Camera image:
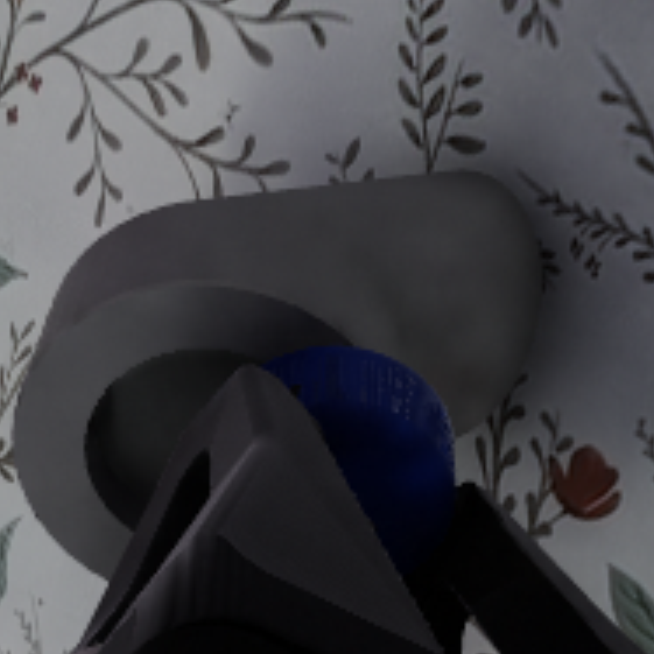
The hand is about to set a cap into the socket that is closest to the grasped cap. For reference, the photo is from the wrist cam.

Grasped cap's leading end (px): (333, 443)
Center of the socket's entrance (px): (208, 456)
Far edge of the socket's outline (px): (202, 555)
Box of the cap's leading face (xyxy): [214, 345, 452, 534]
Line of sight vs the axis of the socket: 35 deg
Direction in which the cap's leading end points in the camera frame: [0.00, -0.48, 0.87]
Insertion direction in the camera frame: [0.01, -0.43, 0.90]
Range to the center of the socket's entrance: 19.5 cm
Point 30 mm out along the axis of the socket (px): (185, 614)
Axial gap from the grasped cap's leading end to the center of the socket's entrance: 1.8 mm
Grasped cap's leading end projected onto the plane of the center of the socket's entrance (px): (333, 435)

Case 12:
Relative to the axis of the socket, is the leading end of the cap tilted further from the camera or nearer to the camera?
Nearer

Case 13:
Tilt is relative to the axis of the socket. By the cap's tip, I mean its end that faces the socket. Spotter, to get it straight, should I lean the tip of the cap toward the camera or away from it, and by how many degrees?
Away from the camera, 4°

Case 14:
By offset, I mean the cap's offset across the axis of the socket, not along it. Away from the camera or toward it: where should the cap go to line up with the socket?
Away from it

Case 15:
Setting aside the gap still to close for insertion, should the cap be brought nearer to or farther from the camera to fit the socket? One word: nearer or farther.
farther
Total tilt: 4 deg
